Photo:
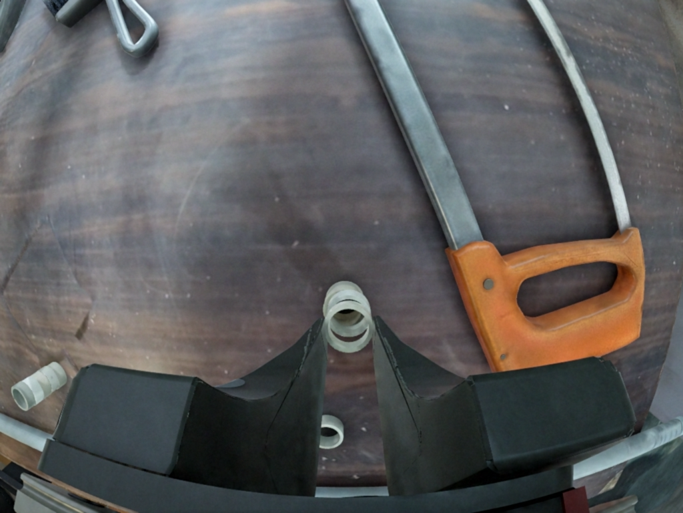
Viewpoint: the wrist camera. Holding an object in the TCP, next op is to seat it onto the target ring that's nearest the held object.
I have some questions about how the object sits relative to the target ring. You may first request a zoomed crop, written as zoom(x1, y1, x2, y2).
zoom(300, 280, 400, 380)
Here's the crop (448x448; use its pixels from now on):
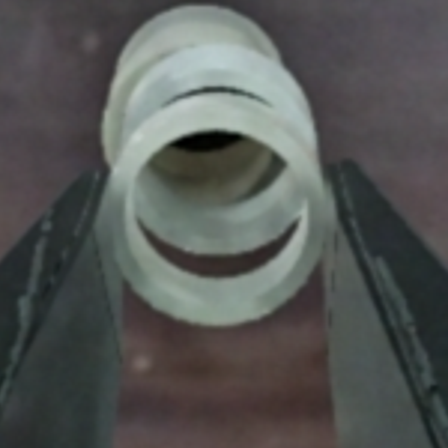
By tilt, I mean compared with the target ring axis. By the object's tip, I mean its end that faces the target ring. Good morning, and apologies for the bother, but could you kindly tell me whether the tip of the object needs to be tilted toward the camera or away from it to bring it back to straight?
Toward
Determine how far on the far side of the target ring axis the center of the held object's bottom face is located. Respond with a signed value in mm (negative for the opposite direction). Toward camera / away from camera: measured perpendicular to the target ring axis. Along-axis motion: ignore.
0.5
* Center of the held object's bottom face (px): (218, 196)
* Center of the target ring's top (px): (217, 163)
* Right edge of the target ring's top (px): (319, 163)
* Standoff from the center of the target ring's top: 8.3 mm
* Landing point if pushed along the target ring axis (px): (218, 168)
